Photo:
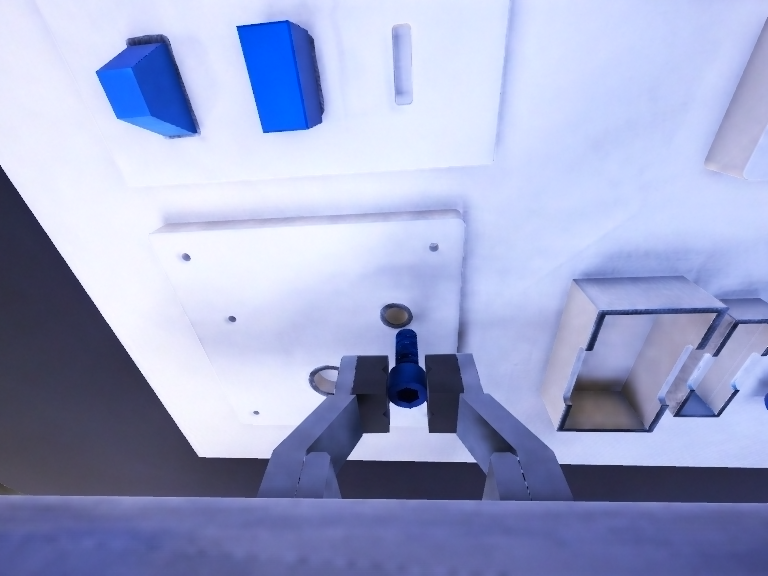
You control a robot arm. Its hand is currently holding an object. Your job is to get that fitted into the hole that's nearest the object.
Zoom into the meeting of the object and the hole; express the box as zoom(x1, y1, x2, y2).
zoom(350, 300, 490, 440)
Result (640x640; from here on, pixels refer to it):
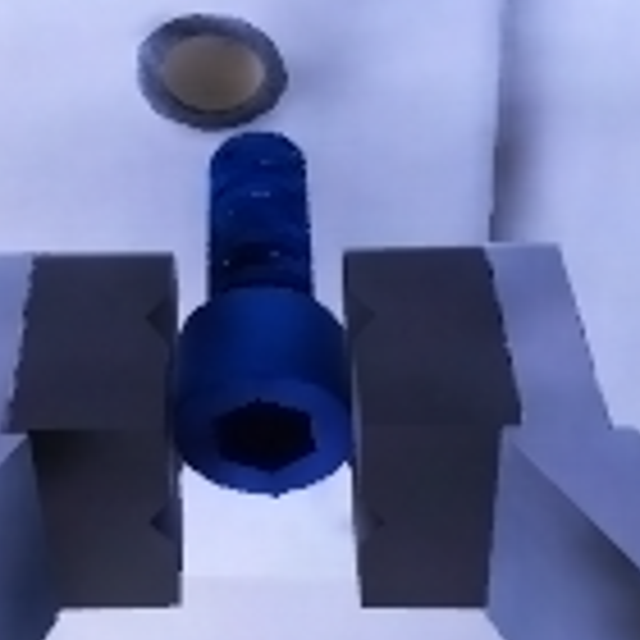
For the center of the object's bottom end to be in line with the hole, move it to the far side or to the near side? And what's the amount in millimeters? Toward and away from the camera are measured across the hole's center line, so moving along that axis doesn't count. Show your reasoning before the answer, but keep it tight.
Leading end at (257, 164), hole at (211, 75)
Gap along the axis ≈ 7.1 mm
Pushed straight in, it lands at (257, 110)
Its miss has a component of 33.4 px to the far side
Scale that way ≈ 9.08 px/mm
Offset = 33.4 / 9.08 = 3.7 mm
=> 3.7 mm to the near side
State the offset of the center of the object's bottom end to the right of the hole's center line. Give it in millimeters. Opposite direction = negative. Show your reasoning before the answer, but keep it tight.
Leading end at (257, 164), hole at (211, 75)
Gap along the axis ≈ 7.1 mm
Pushed straight in, it lands at (257, 110)
Its miss has a component of 46.3 px right
Scale that way ≈ 11.55 px/mm
Offset = 46.3 / 11.55 = 4.0 mm
=> 4.0
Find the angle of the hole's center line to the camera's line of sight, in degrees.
38
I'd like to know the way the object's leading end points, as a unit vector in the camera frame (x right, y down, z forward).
[0.04, -0.53, 0.85]
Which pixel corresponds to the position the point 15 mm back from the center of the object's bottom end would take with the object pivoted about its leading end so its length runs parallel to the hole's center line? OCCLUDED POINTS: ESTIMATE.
(256, 297)
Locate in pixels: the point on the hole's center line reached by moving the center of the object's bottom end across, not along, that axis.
(209, 128)
